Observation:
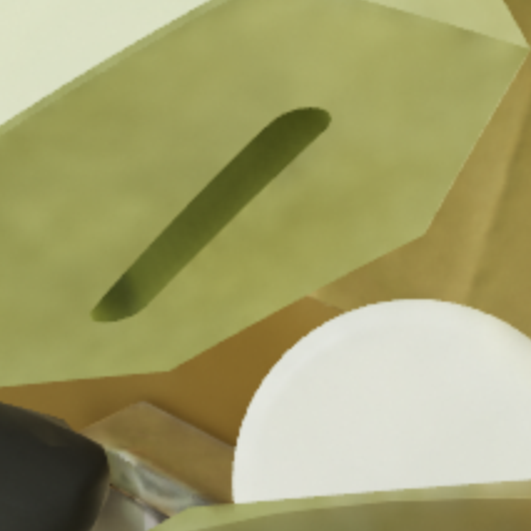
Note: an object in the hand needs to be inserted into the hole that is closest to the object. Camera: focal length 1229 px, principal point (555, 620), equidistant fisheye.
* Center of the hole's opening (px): (199, 222)
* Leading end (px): (312, 331)
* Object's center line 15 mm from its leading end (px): (372, 423)
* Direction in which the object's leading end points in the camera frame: [-0.54, -0.82, -0.18]
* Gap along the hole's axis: 21.5 mm
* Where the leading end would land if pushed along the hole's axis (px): (254, 203)

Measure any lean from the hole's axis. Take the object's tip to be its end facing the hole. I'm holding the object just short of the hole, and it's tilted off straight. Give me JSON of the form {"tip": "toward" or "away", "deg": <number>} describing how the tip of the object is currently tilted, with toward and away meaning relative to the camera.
{"tip": "toward", "deg": 13}

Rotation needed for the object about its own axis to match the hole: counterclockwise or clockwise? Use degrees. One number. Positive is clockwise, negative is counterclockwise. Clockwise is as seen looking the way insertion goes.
-29

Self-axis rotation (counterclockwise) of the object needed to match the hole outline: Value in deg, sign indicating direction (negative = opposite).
29

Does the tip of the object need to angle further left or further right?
Further right

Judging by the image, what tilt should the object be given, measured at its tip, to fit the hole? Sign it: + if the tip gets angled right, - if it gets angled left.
9°

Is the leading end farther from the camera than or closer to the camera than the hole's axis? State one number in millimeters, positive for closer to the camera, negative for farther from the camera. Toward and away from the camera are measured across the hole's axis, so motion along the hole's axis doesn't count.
-1.5

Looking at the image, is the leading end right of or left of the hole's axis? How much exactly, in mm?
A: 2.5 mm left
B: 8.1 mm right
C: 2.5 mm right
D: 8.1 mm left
B

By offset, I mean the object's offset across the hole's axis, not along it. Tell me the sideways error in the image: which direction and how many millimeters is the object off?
Right, 8.1 mm
